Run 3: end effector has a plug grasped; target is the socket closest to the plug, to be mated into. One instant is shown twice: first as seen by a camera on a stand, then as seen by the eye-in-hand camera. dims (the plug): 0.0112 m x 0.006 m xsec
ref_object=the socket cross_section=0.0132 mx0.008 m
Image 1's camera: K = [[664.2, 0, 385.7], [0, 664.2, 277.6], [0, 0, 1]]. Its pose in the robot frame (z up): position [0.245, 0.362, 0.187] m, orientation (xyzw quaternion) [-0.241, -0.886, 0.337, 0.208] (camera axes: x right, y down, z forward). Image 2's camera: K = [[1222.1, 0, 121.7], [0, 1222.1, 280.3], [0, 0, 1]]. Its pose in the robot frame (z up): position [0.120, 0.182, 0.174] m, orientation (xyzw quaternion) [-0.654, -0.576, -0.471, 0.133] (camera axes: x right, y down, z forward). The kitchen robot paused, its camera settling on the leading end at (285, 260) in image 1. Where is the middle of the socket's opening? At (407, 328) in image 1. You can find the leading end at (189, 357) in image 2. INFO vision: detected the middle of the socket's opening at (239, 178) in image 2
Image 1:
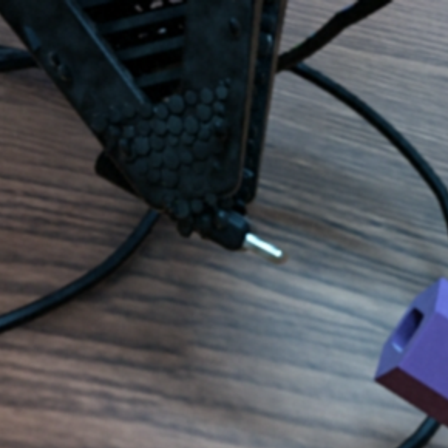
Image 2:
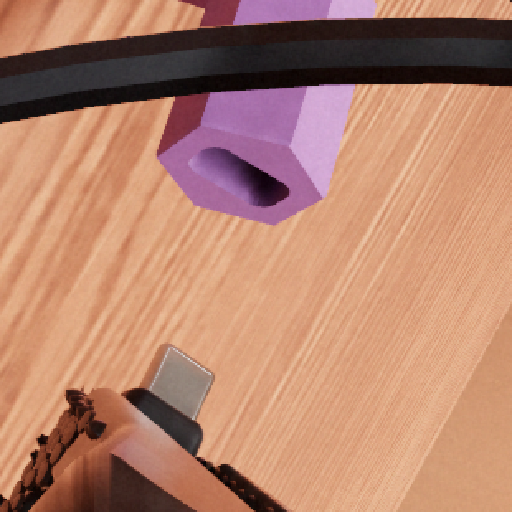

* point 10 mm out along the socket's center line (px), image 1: (362, 299)
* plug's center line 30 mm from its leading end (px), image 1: (133, 176)
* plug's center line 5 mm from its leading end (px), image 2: (173, 392)
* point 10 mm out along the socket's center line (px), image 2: (219, 242)
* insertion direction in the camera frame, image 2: [0.29, -0.85, 0.43]
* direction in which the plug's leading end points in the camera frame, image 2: [0.42, -0.81, 0.40]
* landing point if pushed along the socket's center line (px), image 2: (240, 187)
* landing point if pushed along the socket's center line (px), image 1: (403, 337)
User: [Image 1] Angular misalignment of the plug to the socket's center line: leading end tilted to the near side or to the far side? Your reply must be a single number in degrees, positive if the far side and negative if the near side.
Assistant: -7
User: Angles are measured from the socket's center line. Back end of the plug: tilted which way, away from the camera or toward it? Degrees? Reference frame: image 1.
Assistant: Away from the camera, 7°
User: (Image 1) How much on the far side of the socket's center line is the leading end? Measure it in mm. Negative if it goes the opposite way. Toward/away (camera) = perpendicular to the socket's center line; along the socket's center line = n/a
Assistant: -1.3
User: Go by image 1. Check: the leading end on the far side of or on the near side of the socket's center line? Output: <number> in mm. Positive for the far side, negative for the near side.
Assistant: -1.3
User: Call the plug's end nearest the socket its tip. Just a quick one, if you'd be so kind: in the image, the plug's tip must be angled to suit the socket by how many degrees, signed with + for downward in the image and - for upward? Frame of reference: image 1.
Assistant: +4°
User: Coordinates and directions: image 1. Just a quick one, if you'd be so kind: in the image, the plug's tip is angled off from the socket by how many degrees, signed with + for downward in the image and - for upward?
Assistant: -4°
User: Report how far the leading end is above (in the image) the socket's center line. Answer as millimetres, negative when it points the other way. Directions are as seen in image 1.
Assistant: -1.8
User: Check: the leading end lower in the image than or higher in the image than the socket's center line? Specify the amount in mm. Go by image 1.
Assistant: lower, 1.8 mm
